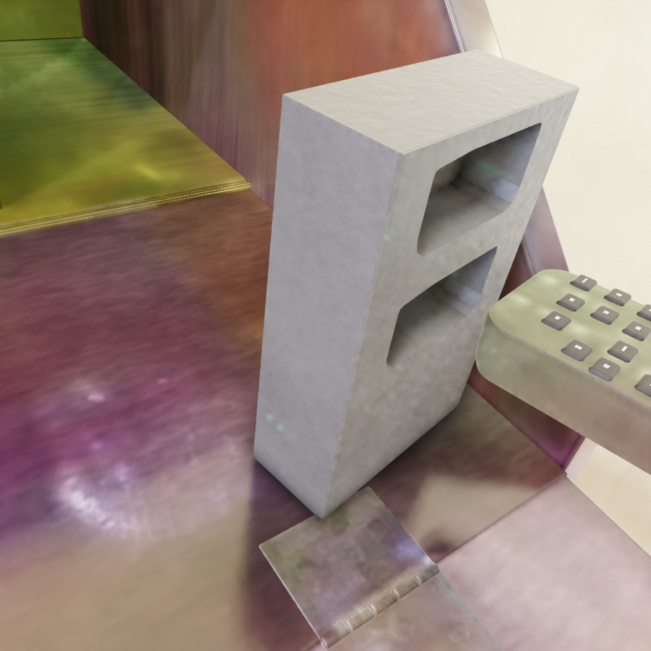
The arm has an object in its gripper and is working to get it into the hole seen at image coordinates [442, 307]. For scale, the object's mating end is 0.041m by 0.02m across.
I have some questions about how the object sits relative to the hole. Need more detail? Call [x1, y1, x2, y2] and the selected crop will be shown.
[251, 100, 651, 500]
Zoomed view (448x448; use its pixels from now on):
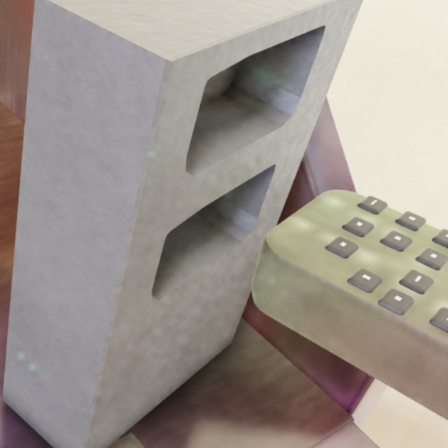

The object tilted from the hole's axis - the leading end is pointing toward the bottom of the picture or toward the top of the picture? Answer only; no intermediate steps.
down

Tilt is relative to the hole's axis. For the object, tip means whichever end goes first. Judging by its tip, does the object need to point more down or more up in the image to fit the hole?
up

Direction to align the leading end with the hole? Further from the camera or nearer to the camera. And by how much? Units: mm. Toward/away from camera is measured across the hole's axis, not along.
nearer, 11.9 mm

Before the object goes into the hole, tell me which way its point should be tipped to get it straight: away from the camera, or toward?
Toward

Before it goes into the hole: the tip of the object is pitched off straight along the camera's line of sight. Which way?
Away from the lens

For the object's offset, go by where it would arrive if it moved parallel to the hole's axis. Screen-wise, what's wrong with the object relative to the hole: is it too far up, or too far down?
It's too far up on the screen.

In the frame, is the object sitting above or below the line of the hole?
Above

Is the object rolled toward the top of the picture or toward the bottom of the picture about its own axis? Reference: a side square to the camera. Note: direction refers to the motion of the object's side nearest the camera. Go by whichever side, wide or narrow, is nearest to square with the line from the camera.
down
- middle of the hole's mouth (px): [214, 232]
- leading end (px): [287, 238]
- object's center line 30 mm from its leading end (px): [403, 297]
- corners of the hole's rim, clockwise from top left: [167, 228], [277, 162], [251, 236], [147, 308]
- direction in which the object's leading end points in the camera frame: [-0.73, -0.46, 0.52]
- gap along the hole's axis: 12.5 mm
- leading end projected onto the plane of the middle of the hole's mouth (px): [246, 213]
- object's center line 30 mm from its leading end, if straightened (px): [398, 304]
